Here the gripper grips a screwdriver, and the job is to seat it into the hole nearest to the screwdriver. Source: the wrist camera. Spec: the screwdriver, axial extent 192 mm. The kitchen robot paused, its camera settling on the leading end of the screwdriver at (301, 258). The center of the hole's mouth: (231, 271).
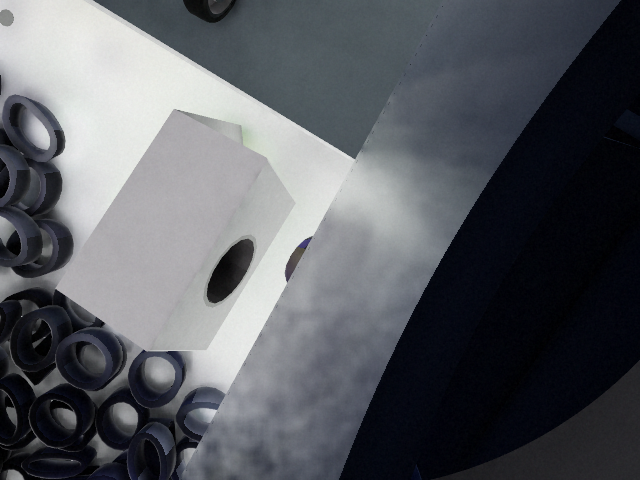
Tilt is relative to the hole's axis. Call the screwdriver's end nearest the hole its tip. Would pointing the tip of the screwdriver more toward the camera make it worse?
No
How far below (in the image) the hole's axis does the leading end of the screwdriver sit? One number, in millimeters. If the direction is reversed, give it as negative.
-17
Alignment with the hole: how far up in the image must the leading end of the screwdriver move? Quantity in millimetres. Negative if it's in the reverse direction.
-17
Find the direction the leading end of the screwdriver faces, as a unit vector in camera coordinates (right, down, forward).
[-0.80, -0.48, 0.35]
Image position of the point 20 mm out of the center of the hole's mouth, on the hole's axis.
(274, 297)
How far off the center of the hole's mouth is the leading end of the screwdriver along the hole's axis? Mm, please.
22 mm
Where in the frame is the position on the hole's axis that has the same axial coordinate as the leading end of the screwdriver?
(278, 300)
